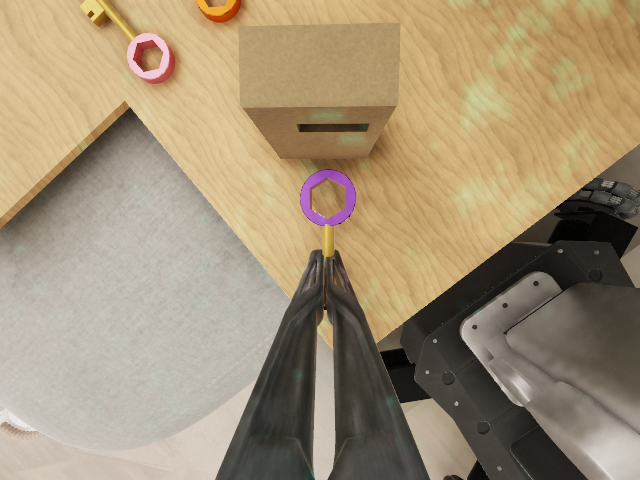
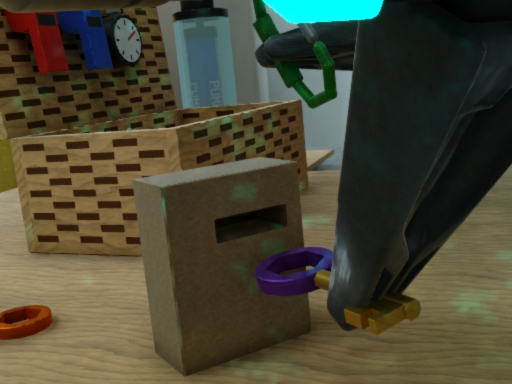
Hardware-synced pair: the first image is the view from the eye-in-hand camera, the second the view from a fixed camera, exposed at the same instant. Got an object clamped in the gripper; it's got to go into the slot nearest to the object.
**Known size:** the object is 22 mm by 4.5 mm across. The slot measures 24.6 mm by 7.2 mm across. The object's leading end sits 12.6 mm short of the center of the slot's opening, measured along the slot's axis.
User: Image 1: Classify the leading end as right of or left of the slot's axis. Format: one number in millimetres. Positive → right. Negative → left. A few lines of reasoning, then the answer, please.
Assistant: Leading end at (328,170), slot at (332,128)
Gap along the axis ≈ 12.6 mm
Pushed straight in, it lands at (328,137)
Its miss has a component of 4.4 px left
Scale that way ≈ 2.71 px/mm
Offset = 4.4 / 2.71 = 1.6 mm
Final answer: -1.6
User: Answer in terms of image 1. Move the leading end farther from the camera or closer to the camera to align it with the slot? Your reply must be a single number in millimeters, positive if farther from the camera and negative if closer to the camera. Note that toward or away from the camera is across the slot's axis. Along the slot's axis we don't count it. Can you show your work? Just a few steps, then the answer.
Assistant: Image 1: leading end at (328,170), slot at (332,128)
Image 2: leading end at (273,262), slot at (252,223)
Let g be the gap along the axis, d the offset away from image 1's camera, and s the offset to the right in image 1
s ≈ -1.6 mm
In image 1 it looks 15.0 mm out along the axis: 0.93 g + 0.36 d = 15.0
In image 2 it looks 8.9 mm across the axis (down is positive): 0.9 d - 0.43 s = 8.9
Solving: g = 12.6 mm, d = 9.1 mm
Final answer: -9.1
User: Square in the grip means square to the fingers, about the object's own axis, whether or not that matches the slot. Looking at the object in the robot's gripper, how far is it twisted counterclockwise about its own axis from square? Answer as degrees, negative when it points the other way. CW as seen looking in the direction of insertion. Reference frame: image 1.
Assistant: 7
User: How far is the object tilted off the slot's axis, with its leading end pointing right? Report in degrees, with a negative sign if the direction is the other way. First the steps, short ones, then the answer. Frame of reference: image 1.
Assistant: Leading end at (328,170)
30 mm back along its center line: (328,246)
If it were straight, that would be at (327,246)
The difference has a component of 0.6 px right
At about 2.5 px/mm, that's 0.6 / 2.5 = 0.2 mm
Its rear end leans asin(0.2 / 30) = 0° that way
Final answer: 0
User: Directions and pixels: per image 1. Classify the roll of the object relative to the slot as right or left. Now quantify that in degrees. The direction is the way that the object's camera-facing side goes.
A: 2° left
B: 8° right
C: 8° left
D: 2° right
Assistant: C
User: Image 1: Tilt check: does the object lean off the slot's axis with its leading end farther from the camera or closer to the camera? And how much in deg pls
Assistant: Farther, 1°
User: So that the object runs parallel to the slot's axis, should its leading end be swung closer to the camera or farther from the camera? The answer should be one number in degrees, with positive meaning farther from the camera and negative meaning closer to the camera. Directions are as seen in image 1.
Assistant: -1
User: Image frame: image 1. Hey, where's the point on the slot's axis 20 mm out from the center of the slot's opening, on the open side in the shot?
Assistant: (332,186)
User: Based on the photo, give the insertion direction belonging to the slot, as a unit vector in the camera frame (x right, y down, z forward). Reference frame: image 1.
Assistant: [0.01, -1.00, -0.07]
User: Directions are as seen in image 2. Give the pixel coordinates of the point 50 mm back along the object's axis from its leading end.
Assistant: (402,307)
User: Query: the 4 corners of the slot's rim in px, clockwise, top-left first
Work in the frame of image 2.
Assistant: (214,219), (285,203), (287,226), (216,243)
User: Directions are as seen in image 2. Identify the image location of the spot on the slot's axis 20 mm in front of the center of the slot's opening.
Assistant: (290,234)
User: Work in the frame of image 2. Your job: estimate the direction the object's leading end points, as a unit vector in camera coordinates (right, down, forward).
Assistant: [-0.53, -0.09, 0.85]
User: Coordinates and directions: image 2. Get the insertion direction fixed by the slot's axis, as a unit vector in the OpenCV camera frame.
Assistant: [-0.52, -0.11, 0.85]
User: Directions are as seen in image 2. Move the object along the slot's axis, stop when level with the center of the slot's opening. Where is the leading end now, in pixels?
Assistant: (250,254)
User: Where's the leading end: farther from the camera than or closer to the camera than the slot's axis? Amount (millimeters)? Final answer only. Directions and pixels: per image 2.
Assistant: Farther, 2.9 mm
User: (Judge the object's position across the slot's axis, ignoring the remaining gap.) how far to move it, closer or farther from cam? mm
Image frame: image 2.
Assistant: closer, 2.9 mm
